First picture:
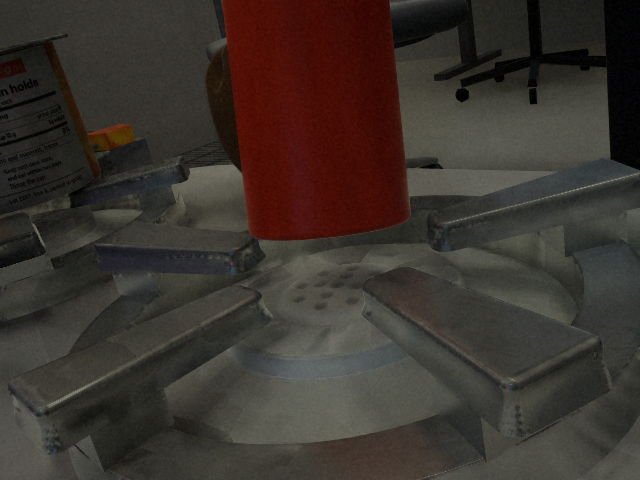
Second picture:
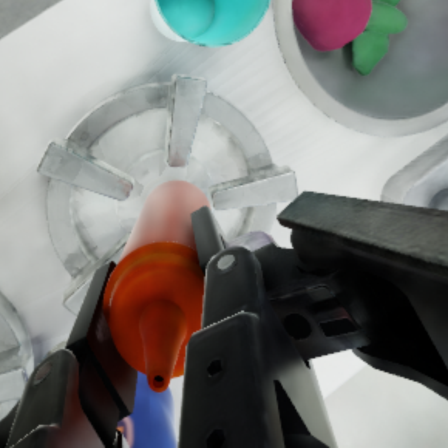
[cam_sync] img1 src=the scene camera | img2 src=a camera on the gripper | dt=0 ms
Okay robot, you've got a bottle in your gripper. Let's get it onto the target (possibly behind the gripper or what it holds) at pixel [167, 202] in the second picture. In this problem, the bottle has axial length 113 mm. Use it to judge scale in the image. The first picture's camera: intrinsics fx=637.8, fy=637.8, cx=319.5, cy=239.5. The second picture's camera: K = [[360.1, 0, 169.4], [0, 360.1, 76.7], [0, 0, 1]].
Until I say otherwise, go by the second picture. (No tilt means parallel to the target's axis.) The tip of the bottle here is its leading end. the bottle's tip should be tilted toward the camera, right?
yes
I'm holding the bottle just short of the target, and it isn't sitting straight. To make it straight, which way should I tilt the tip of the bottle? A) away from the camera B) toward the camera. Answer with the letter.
B
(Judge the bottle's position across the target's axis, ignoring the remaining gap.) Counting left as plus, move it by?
2.8 mm
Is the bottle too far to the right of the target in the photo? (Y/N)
Y
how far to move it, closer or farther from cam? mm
closer, 1.2 mm
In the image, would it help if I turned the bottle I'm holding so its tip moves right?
No
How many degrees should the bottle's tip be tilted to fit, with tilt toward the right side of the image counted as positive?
-8°
